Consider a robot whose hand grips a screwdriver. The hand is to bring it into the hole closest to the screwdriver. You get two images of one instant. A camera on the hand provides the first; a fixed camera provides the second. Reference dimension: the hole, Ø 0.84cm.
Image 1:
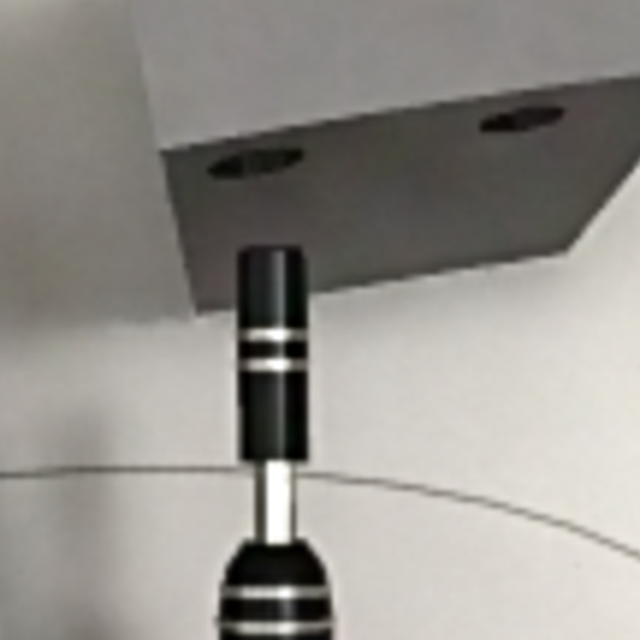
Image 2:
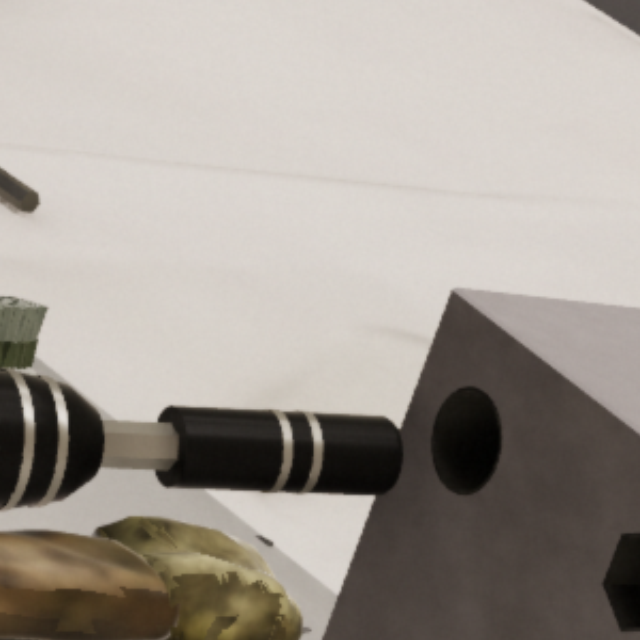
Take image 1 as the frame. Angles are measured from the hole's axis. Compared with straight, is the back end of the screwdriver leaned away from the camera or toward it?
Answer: Away from the camera

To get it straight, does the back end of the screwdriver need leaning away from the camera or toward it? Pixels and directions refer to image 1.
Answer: Toward the camera

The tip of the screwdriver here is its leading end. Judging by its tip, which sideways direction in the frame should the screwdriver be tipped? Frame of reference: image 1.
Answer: Left

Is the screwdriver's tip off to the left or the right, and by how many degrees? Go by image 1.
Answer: The right, 10°

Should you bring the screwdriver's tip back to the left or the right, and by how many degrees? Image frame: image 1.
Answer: The left, 10°

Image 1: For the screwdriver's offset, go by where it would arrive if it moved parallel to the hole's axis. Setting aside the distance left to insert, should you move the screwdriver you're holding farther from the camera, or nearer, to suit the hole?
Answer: Nearer
